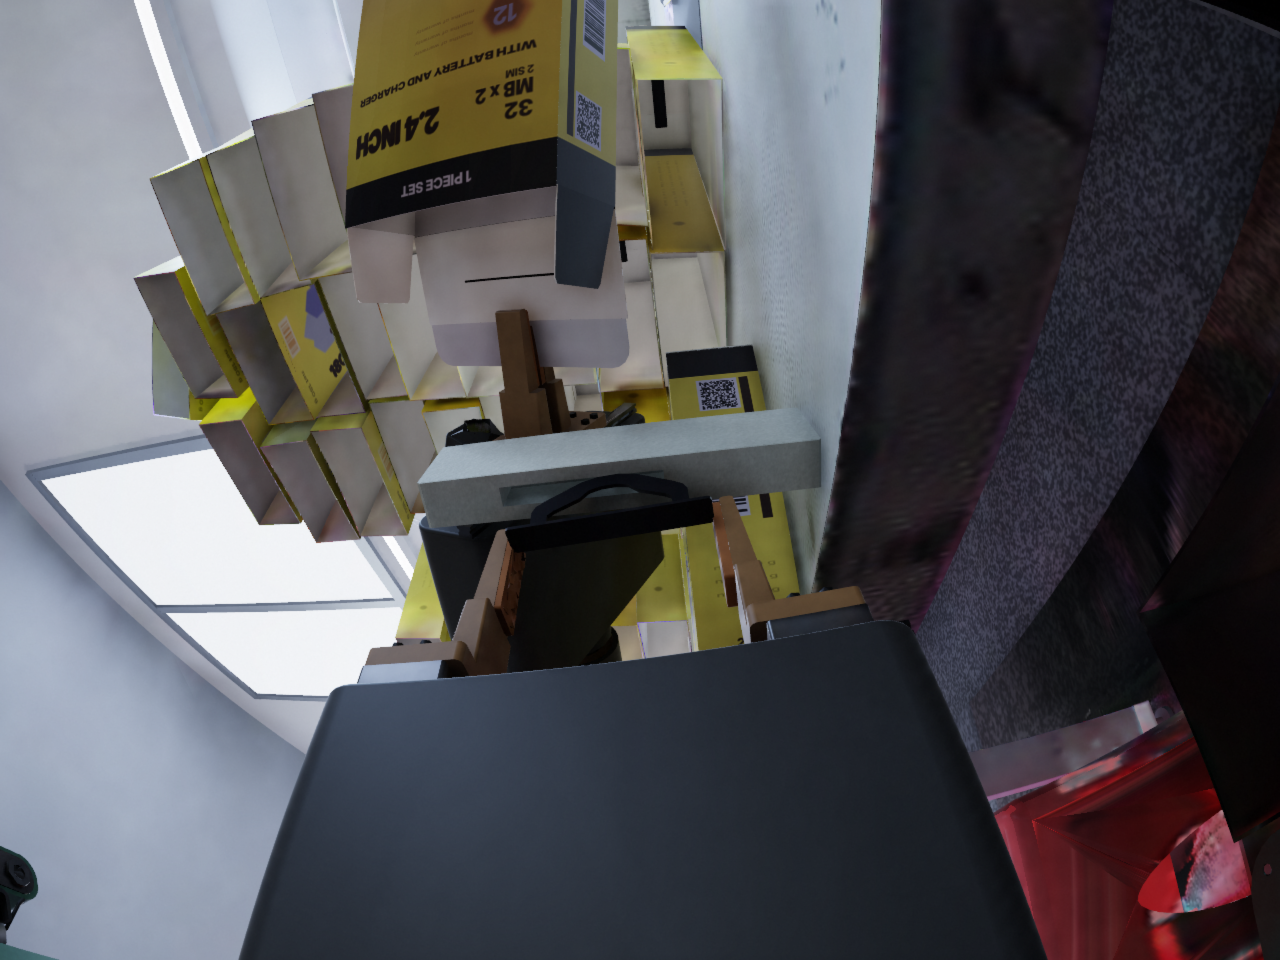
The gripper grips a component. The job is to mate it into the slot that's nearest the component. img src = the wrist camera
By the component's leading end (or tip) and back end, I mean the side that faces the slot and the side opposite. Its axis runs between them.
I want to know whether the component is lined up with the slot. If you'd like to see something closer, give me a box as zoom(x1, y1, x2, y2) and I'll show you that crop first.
zoom(380, 250, 750, 620)
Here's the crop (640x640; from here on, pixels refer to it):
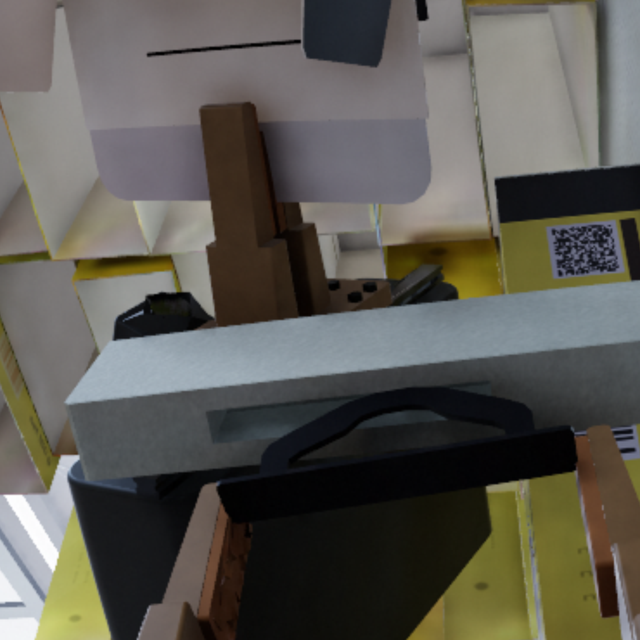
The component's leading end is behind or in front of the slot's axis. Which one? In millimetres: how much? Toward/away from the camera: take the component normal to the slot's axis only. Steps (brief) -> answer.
Leading end at (395, 392), slot at (348, 412)
Gap along the axis ≈ 1.2 mm
Pushed straight in, it lands at (395, 390)
Its miss has a component of 29.7 px toward the viewer
Scale that way ≈ 4.73 px/mm
Offset = 29.7 / 4.73 = 6.3 mm
Answer: in front, 6.3 mm
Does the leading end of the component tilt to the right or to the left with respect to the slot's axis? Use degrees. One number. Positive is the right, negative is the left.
-4
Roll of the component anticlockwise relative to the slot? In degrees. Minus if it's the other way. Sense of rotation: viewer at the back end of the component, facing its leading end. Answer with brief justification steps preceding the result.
Across its leading end, its midline runs from (349, 400) to (441, 384)
Matched to the slot, that would run from (348, 398) to (442, 387)
So it's rolled about 3° anticlockwise
Answer: 3
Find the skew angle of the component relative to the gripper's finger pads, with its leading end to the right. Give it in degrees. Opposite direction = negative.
0
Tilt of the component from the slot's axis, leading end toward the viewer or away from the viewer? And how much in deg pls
toward, 13 deg
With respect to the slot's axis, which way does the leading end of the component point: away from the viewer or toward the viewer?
toward
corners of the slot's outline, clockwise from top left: (205, 411), (490, 380), (493, 414), (212, 444)
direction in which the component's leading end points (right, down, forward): [-0.04, -0.61, 0.79]
